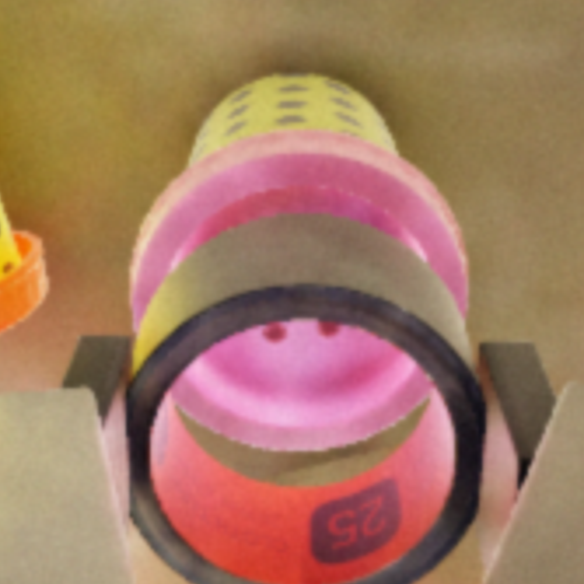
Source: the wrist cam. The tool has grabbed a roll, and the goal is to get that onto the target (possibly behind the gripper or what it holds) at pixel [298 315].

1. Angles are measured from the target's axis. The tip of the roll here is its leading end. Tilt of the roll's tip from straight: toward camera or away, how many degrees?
Away, 5.3°

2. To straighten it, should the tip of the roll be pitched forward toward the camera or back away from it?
The tip should be pitched forward toward the camera.

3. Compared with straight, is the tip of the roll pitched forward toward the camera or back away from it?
The tip is pitched back away from the camera.
